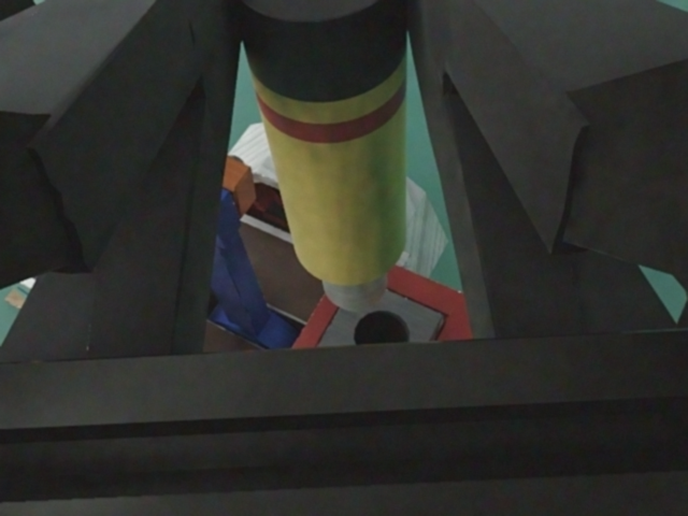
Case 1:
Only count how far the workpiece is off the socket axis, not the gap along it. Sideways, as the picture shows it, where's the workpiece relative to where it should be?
Too far left
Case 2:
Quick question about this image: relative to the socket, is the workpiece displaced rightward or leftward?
It's displaced leftward.
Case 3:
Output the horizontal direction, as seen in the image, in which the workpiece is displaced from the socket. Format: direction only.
left
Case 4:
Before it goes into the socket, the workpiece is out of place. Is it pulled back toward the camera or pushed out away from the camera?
Pulled back
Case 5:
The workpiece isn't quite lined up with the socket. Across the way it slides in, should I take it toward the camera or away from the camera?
away
